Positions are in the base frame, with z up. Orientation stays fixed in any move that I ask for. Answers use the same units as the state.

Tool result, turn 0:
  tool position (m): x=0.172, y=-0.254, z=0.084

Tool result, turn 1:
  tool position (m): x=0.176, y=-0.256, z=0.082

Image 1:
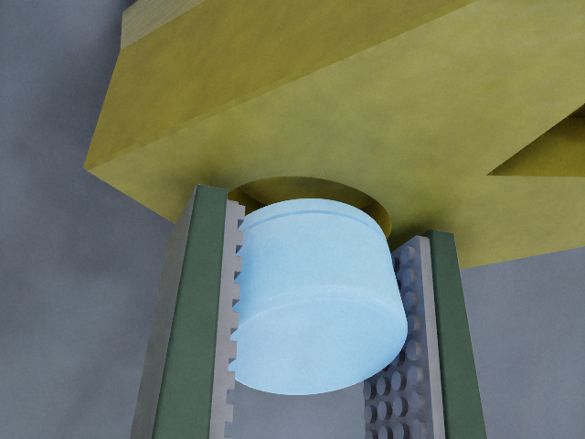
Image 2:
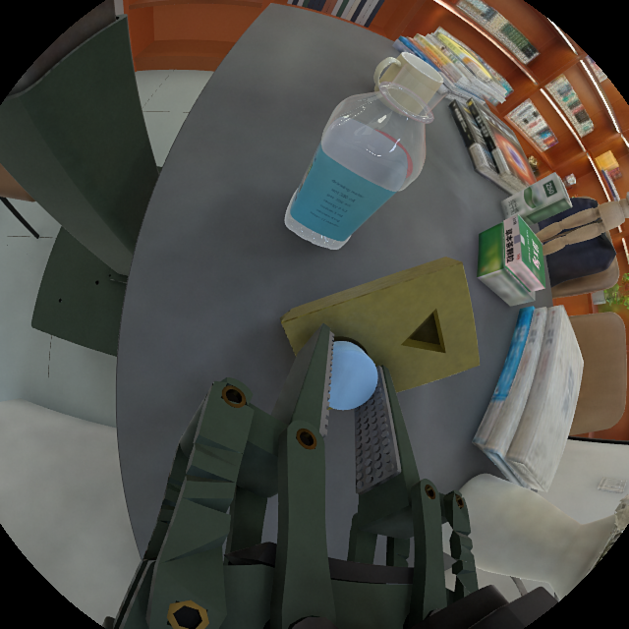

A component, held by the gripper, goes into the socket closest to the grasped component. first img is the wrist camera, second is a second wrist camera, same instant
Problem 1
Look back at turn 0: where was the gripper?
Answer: x=0.172, y=-0.254, z=0.084
